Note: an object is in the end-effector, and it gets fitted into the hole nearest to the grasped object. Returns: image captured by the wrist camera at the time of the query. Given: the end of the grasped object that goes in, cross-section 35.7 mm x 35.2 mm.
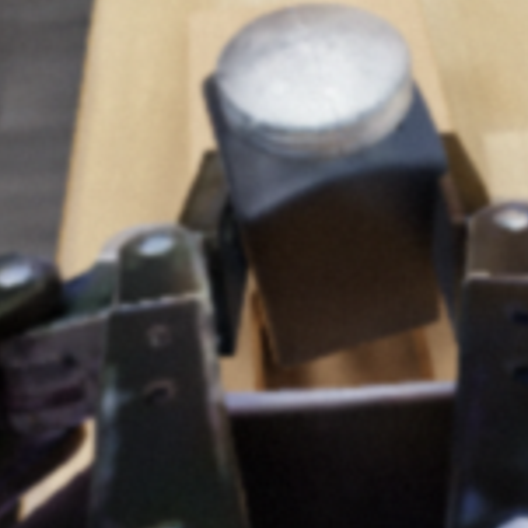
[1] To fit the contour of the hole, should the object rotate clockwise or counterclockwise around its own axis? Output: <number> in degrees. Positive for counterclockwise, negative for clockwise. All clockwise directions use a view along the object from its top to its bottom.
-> -11
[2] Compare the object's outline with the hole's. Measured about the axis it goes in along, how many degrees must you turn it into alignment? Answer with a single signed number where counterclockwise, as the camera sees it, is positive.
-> -11 degrees
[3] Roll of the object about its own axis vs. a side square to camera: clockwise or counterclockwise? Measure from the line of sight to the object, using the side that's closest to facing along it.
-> counterclockwise
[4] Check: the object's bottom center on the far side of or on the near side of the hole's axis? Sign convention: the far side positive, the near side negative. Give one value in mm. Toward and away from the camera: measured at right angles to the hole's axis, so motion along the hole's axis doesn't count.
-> +18
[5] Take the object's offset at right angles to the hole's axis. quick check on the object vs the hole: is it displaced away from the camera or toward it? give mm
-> away from the camera, 18 mm
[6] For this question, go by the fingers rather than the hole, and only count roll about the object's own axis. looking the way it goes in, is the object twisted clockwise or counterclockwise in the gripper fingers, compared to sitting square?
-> counterclockwise
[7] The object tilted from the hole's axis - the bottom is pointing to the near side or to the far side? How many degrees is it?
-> near side, 9°
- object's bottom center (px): [336, 274]
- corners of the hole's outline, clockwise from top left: [248, 290], [413, 270], [448, 447], [260, 469]
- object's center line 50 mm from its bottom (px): [322, 122]
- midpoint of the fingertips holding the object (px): [333, 186]
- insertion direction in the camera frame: [0.08, 0.59, 0.80]
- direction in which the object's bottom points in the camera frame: [0.09, 0.71, 0.70]
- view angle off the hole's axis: 16°
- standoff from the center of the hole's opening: 4 mm
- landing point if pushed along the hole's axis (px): [336, 280]
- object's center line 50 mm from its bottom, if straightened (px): [327, 158]
